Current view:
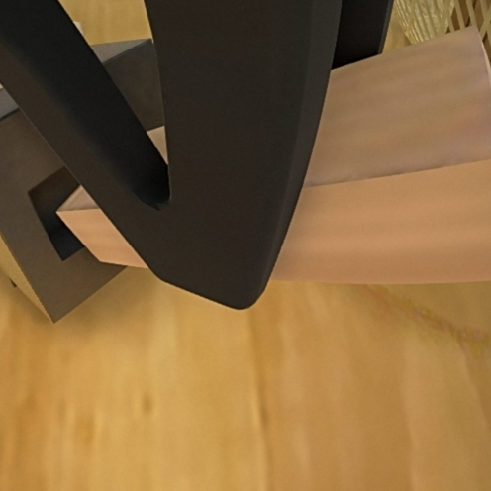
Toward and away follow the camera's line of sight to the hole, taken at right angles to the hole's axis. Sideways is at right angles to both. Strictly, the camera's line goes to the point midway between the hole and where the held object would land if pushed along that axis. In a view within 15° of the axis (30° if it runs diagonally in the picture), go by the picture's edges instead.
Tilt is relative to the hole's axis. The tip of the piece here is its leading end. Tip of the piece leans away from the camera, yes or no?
Yes

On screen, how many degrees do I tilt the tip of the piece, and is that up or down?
15°, up

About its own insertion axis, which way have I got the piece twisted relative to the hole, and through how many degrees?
Counterclockwise, through 10 degrees.

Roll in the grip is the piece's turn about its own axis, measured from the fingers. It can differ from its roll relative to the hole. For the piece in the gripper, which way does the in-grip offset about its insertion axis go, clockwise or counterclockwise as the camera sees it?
counterclockwise

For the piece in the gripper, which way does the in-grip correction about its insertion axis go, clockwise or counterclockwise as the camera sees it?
clockwise
